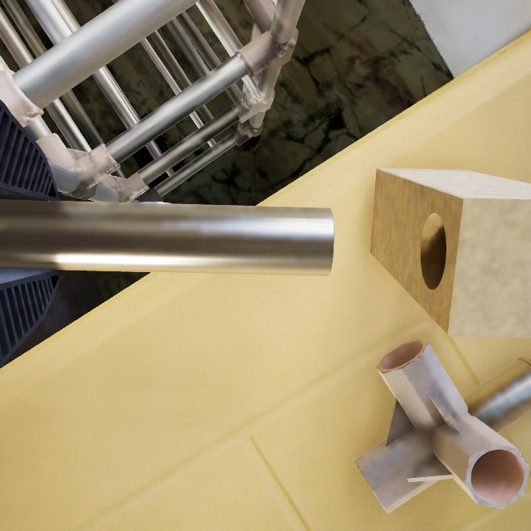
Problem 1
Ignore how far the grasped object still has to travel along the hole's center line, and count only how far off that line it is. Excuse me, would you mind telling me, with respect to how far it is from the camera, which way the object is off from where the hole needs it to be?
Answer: Too near the camera
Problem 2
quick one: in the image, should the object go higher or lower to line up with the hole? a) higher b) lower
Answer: b
